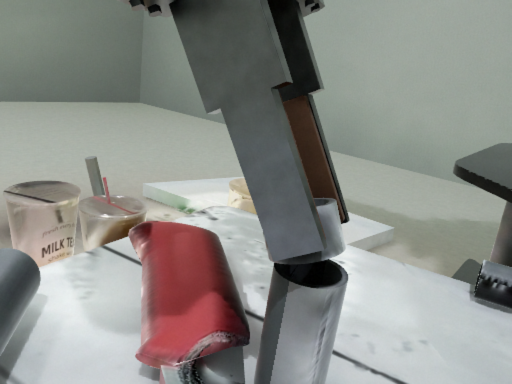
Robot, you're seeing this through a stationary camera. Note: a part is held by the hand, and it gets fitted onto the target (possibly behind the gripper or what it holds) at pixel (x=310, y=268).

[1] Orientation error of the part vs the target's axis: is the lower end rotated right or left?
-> Right

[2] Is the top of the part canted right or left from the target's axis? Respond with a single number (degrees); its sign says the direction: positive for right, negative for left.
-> -19.2

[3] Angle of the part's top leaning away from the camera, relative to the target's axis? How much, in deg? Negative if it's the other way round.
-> 8.7

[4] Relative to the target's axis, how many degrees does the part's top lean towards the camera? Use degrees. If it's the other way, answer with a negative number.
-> -8.7

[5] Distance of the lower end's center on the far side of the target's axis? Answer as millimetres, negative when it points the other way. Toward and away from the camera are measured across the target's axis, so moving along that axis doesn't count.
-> 0.9

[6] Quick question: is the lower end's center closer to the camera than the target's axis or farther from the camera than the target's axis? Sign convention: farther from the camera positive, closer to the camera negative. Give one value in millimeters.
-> 0.9

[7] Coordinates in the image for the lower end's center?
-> (307, 254)

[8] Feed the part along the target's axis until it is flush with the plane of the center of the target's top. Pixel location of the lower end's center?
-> (305, 266)

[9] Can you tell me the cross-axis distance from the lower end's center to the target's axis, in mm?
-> 2.0

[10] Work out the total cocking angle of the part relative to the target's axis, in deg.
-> 21.0
